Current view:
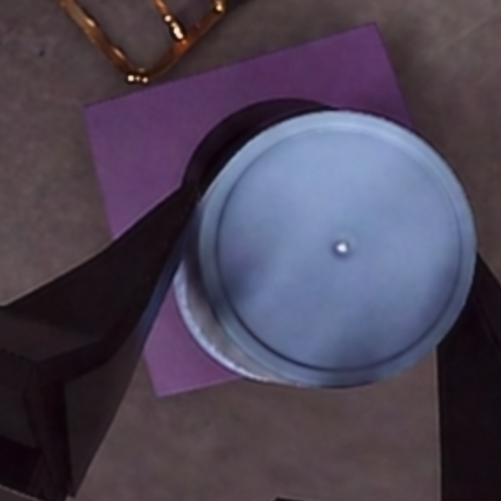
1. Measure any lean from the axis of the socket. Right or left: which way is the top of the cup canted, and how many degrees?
Right, 5 degrees
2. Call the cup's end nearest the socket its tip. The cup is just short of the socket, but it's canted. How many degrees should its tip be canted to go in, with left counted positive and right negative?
-5°
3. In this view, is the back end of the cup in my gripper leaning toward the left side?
No
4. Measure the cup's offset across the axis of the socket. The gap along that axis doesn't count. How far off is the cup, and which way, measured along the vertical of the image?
26.0 mm toward the bottom
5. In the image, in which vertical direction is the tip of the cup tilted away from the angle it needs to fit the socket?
Down
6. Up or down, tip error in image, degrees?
Down 5°
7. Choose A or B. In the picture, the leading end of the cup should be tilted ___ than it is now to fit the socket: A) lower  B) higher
B
